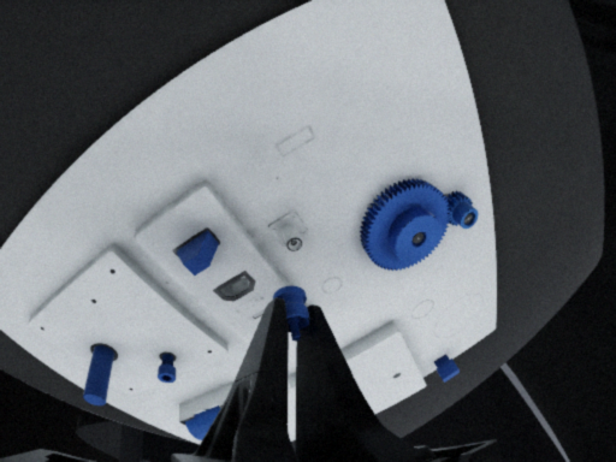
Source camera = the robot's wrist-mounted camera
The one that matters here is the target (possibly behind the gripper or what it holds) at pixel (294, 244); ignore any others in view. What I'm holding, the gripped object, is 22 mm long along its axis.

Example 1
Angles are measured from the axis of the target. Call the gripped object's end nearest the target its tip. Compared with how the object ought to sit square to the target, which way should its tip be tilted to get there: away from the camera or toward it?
Away from the camera
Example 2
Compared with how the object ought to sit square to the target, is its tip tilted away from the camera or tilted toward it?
Toward it
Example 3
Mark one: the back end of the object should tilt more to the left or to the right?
right
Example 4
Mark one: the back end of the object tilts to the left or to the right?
left
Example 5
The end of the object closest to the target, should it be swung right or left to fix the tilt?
It should be swung left.
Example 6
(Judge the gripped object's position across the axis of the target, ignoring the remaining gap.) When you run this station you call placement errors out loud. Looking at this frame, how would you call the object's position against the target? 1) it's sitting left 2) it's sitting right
1
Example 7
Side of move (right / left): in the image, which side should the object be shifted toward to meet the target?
Right
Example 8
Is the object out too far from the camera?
Yes
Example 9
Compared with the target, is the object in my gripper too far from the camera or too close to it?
It's too far from the camera.
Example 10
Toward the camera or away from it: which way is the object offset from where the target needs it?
Away
